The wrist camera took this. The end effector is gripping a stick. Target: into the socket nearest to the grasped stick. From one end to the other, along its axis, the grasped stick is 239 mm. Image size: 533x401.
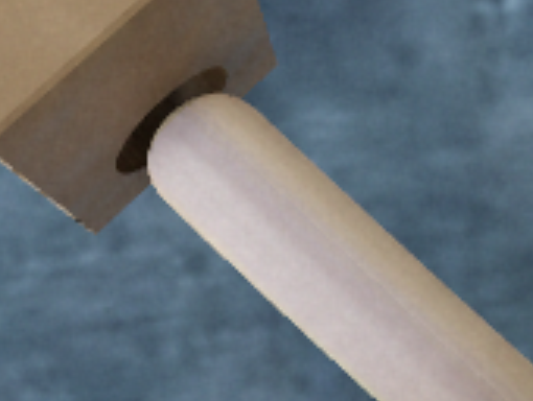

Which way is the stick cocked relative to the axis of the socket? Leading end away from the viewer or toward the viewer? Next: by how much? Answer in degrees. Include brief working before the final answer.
If it were straight, the stick would be seen about 74° from end-on
It's seen about 66° from end-on
Its rear end leans 74 - 66 = 8° toward the viewer, so its leading end points away from the viewer
Answer: 8° away
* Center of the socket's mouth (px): (172, 120)
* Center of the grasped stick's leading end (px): (181, 127)
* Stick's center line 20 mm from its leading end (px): (301, 234)
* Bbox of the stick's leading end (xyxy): [137, 85, 222, 168]
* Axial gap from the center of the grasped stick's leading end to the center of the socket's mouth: 1.3 mm
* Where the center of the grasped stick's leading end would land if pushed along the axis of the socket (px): (172, 119)
